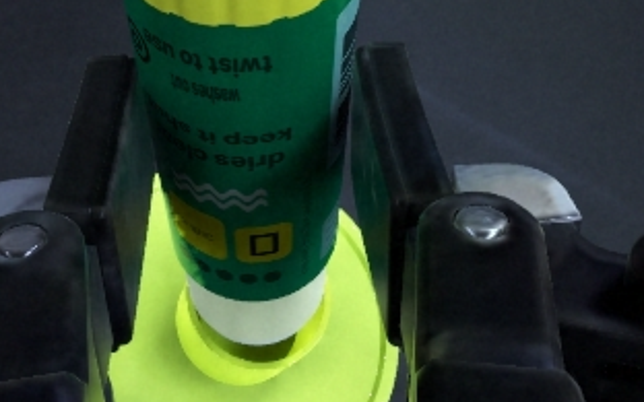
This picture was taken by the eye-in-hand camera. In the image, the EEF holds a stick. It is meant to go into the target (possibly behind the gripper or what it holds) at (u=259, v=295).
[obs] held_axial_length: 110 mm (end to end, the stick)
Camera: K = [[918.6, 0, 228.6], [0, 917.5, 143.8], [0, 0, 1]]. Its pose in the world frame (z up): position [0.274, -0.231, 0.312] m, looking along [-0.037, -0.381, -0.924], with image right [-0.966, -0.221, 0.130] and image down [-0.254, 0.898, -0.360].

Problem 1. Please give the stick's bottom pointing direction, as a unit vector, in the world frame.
[-0.22, 0.20, -0.95]

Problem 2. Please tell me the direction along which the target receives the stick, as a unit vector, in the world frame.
[0.00, 0.00, -1.00]

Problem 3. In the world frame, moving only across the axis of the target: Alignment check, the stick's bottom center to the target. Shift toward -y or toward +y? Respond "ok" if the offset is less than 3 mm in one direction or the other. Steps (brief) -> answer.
Move to the right ≈ 1.5 mm, along [-0.97, -0.22, 0.00]
Move toward the bottom of the picture ≈ -0.1 mm, along [-0.22, 0.97, 0.00]
y: 1.5 × -0.22 + -0.1 × 0.97 = -0.4 mm
Answer: ok

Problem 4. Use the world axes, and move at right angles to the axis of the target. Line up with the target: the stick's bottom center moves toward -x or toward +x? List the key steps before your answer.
Move to the right ≈ 1.5 mm, along [-0.97, -0.22, 0.00]
Move toward the bottom of the picture ≈ -0.1 mm, along [-0.22, 0.97, 0.00]
x: 1.5 × -0.97 + -0.1 × -0.22 = -1.4 mm
Answer: -x

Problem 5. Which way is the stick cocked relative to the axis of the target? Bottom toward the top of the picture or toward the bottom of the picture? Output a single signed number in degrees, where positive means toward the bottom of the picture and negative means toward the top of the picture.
14

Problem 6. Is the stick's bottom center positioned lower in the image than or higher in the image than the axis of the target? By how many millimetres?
0.1 mm lower
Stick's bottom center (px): (257, 288)
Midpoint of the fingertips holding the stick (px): (248, 108)
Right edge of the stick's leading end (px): (318, 285)
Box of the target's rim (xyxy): [193, 231, 324, 362]
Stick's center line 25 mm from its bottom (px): (253, 226)
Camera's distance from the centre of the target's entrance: 19.4 cm
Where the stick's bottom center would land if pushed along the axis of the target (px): (252, 295)
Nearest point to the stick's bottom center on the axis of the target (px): (264, 288)
